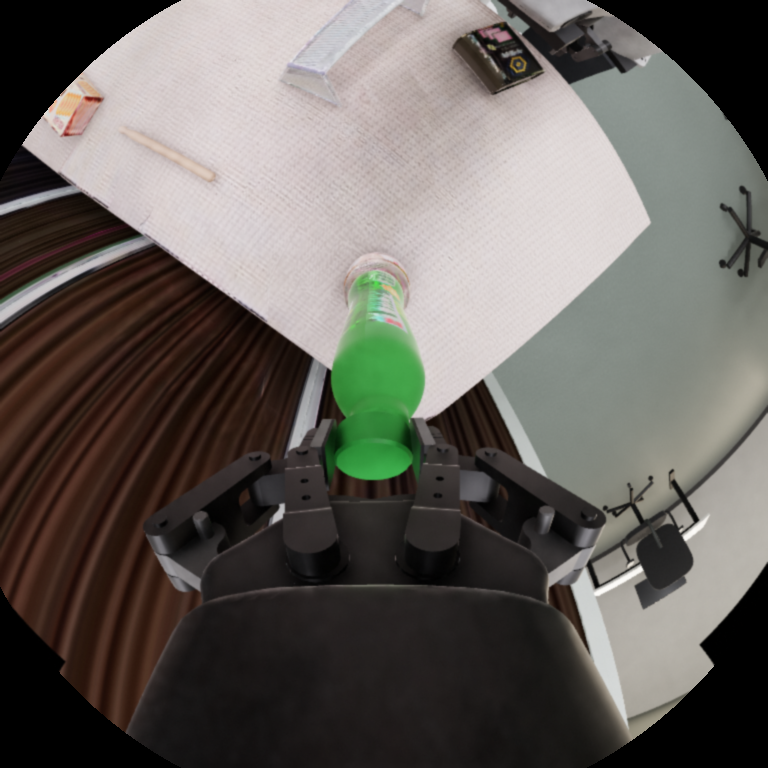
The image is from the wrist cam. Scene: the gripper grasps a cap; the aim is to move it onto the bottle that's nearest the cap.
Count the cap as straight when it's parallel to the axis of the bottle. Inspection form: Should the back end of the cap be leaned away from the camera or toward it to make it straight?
The back end should be leaned 9° toward the camera.
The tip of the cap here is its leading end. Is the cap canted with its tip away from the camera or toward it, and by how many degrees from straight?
Tip toward the camera, 9°
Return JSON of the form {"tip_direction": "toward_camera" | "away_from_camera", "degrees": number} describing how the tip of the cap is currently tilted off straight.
{"tip_direction": "toward_camera", "degrees": 9}
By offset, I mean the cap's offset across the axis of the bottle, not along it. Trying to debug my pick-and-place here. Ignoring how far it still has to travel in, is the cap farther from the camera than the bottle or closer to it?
Closer
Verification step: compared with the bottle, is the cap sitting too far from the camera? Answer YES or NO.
NO
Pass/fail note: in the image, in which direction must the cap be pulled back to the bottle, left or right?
Right
